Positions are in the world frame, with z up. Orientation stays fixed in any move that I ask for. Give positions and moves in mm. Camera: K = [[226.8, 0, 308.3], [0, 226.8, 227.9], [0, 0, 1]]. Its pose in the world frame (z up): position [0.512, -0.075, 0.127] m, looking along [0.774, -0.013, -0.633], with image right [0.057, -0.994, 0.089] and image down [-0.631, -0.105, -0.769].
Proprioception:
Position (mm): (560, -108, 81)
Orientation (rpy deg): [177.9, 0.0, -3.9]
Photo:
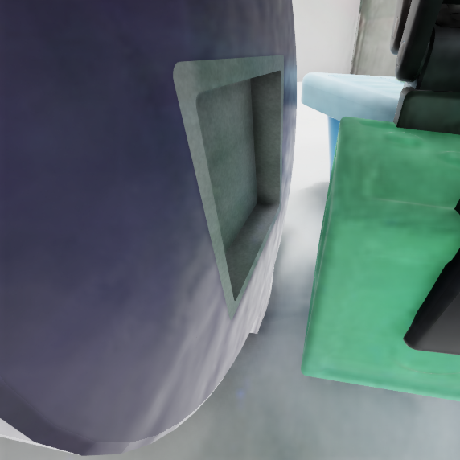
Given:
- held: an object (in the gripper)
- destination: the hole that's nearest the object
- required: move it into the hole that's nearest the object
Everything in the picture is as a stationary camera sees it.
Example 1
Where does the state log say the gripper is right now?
(560, -108, 81)
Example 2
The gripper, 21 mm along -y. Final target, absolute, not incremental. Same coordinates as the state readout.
(560, -129, 81)
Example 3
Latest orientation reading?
[177.9, 0.0, -3.9]
